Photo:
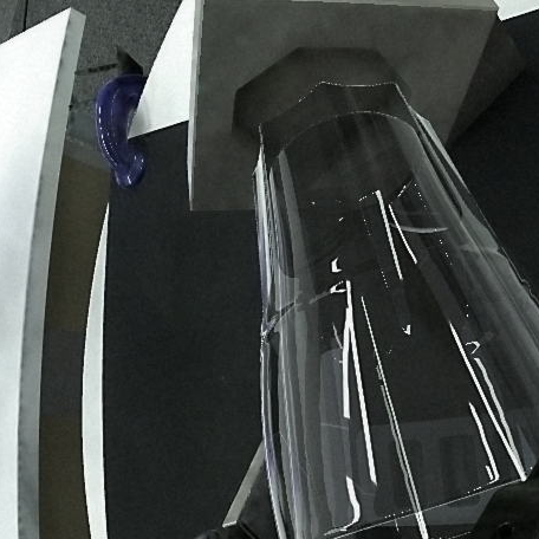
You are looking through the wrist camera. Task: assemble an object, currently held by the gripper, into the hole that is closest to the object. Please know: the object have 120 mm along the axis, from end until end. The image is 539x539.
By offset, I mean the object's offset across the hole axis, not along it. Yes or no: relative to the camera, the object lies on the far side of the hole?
No
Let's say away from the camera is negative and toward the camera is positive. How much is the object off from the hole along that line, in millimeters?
+1.8 mm
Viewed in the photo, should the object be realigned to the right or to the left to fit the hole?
Left
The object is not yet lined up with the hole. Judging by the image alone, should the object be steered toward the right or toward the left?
Toward the left
